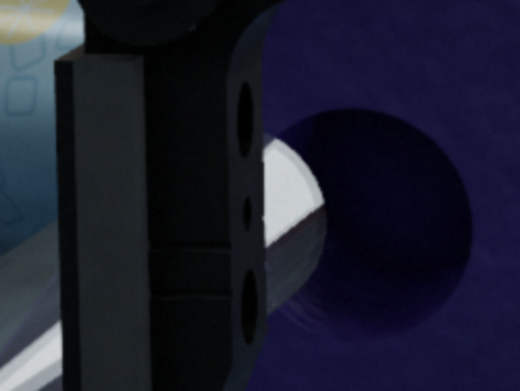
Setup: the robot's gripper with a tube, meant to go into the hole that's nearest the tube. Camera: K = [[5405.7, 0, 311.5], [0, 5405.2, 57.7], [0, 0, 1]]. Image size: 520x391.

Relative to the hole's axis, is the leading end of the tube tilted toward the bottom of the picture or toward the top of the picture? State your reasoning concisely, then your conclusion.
Leading end at (233, 219)
50 mm back along its center line: (119, 304)
If it were straight, that would be at (123, 319)
The difference has a component of 14.7 px toward the top of the picture
At about 10.39 px/mm, that's 14.7 / 10.39 = 1.4 mm
Its tail end leans asin(1.4 / 50) = 2° that way, so its leading end points toward the bottom of the picture
Final answer: down
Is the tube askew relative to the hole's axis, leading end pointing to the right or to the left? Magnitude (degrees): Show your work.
Leading end at (233, 219)
50 mm back along its center line: (119, 304)
If it were straight, that would be at (123, 319)
The difference has a component of 3.1 px to the left
At about 10.35 px/mm, that's 3.1 / 10.35 = 0.3 mm
Its tail end leans asin(0.3 / 50) = 0° that way
Final answer: 0°
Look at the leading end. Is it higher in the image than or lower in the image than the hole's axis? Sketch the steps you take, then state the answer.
Leading end at (233, 219), hole at (355, 225)
Gap along the axis ≈ 13.4 mm
Pushed straight in, it lands at (260, 195)
Its miss has a component of 26.2 px toward the top of the picture
Scale that way ≈ 9.31 px/mm
Offset = 26.2 / 9.31 = 2.8 mm
Final answer: higher
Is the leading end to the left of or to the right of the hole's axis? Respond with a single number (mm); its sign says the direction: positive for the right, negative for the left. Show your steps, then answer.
Leading end at (233, 219), hole at (355, 225)
Gap along the axis ≈ 13.4 mm
Pushed straight in, it lands at (260, 195)
Its miss has a component of 95.2 px to the left
Scale that way ≈ 9.31 px/mm
Offset = 95.2 / 9.31 = 10.2 mm
Final answer: -10.2
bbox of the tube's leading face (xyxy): [140, 125, 326, 313]
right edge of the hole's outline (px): (472, 230)
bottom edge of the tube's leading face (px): (233, 313)
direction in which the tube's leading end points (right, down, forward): [0.20, -0.13, 0.97]
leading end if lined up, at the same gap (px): (330, 250)
